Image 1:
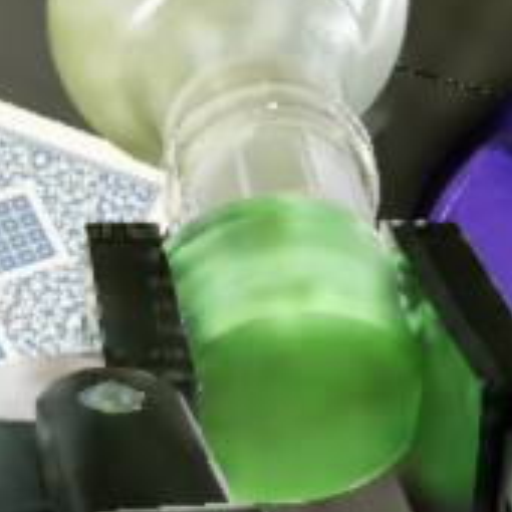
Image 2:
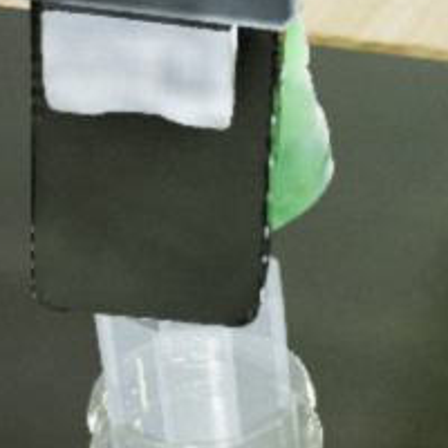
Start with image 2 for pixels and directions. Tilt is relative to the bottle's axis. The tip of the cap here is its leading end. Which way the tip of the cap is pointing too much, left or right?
It points too much to the right.

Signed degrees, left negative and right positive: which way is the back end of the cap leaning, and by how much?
-8°

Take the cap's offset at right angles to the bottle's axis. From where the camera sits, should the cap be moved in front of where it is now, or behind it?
in front

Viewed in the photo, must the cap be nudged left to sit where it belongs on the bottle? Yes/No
Yes

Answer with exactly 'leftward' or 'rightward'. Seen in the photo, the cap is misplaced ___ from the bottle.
rightward
